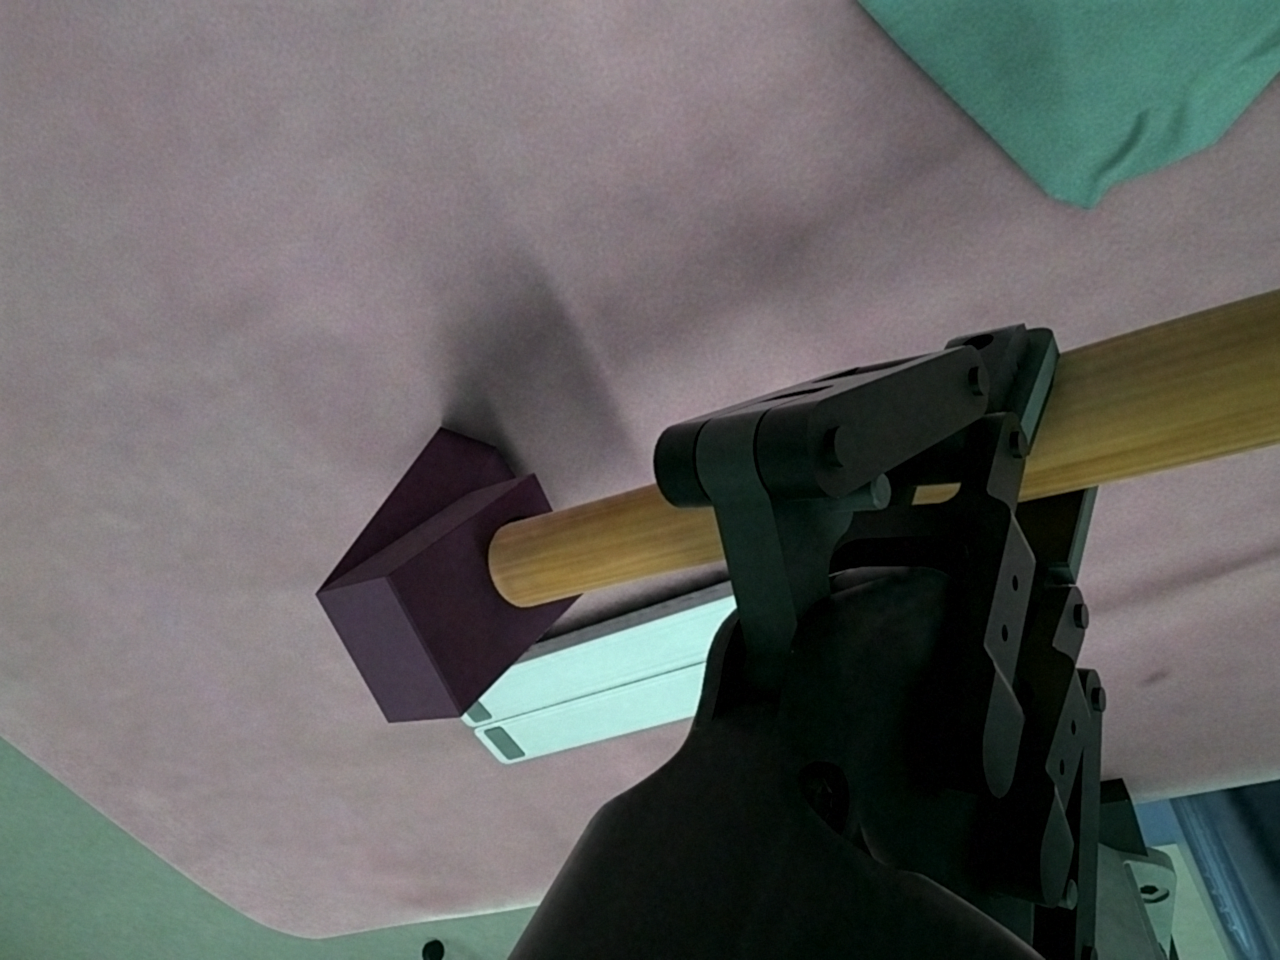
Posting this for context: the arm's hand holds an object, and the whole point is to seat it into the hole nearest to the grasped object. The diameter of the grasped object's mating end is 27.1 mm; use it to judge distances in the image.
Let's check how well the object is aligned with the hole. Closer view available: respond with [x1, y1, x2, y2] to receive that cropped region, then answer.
[350, 350, 840, 840]
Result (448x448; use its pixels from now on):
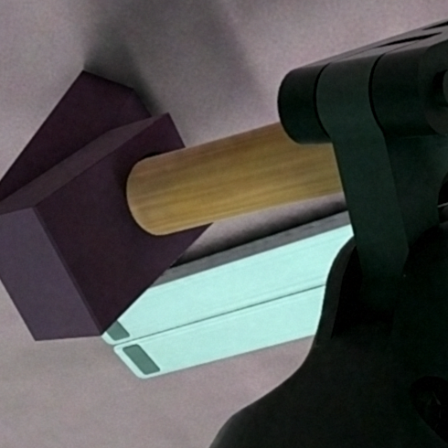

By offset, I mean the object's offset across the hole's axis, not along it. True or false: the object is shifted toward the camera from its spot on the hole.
True

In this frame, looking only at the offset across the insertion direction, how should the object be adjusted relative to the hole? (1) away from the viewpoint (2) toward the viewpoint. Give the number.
1

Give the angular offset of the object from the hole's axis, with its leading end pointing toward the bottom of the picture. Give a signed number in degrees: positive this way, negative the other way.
+1

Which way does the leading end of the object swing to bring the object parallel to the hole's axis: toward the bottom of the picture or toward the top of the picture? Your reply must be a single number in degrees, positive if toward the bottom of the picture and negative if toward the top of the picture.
-1

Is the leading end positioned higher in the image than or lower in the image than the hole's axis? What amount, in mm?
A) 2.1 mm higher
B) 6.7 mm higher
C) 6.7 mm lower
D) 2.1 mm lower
D

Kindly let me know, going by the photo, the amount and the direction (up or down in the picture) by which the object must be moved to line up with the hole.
Up, 2.1 mm

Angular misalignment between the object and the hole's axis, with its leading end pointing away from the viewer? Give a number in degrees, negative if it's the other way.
-4
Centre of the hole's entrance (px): [161, 188]
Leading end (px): [151, 197]
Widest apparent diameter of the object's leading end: 76 px
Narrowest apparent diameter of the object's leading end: 50 px
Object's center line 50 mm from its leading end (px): [269, 166]
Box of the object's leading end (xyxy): [124, 160, 176, 235]
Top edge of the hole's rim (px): [153, 151]
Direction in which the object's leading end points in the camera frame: [-0.83, 0.25, 0.50]
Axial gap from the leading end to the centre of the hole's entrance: 7.3 mm
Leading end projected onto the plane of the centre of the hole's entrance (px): [136, 200]
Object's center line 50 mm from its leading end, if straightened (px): [265, 171]
